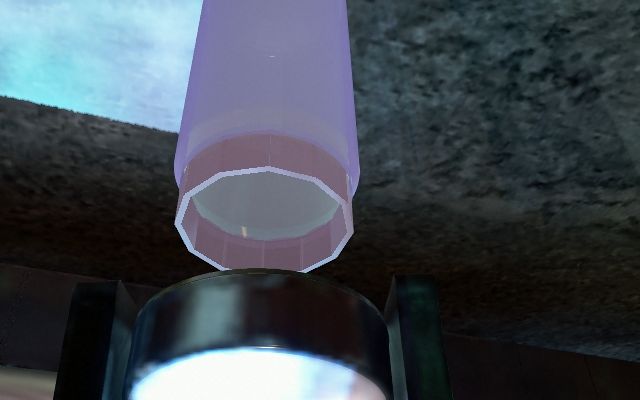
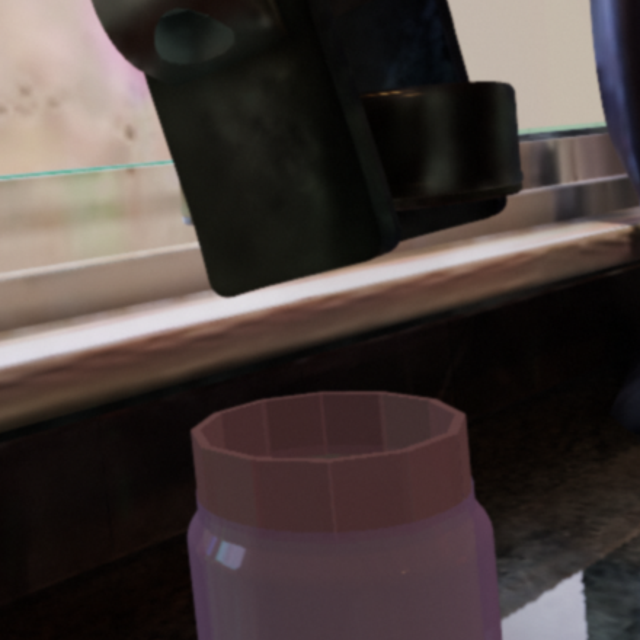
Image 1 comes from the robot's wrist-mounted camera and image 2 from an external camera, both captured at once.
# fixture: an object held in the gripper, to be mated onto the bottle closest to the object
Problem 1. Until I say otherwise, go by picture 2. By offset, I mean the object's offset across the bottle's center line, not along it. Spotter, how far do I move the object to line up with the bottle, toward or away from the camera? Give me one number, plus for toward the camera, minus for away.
-3.6 mm
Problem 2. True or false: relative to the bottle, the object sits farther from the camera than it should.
False
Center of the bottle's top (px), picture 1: (265, 228)
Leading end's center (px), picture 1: (262, 338)
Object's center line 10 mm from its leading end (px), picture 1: (260, 391)
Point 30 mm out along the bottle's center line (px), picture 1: (259, 354)
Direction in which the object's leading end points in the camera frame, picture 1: [-0.02, -0.75, 0.66]
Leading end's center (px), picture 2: (345, 208)
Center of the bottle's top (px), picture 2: (323, 422)
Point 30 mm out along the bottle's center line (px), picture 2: (303, 215)
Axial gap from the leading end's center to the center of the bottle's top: 30.6 mm
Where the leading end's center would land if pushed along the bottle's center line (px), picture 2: (366, 426)
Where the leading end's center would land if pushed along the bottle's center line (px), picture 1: (268, 208)
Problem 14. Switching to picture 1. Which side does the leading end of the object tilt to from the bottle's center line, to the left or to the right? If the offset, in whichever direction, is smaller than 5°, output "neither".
neither
